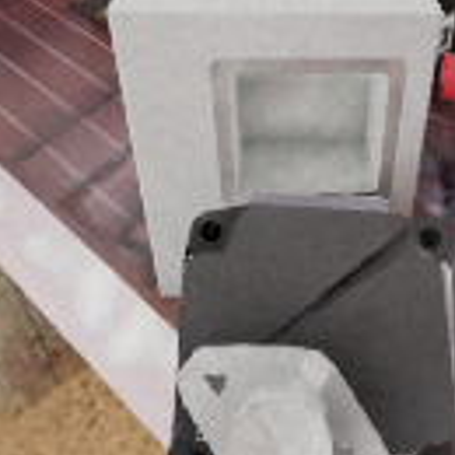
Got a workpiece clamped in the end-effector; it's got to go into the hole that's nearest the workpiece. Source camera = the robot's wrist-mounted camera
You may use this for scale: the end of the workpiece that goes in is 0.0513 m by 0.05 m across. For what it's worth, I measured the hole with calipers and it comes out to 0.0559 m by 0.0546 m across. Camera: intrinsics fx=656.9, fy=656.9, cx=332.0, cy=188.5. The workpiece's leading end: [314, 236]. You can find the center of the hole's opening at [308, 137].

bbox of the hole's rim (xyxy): [227, 72, 390, 195]
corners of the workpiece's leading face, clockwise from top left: [246, 189], [385, 194], [373, 276], [251, 273]
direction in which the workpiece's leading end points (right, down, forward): [0.00, -0.71, 0.71]
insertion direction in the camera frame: [-0.07, -0.64, 0.76]
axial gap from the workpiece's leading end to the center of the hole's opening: 15 mm
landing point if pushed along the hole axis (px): [312, 210]

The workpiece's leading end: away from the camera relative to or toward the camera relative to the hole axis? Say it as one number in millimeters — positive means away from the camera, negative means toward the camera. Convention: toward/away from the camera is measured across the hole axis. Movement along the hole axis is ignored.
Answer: 36

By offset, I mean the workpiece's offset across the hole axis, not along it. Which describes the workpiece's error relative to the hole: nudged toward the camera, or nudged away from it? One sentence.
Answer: It's nudged away from the camera.

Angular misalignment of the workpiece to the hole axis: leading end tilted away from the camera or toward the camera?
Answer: toward

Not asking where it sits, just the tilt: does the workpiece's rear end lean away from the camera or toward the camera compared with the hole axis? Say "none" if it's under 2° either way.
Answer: away

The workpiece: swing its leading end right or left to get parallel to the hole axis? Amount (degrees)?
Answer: 4° left
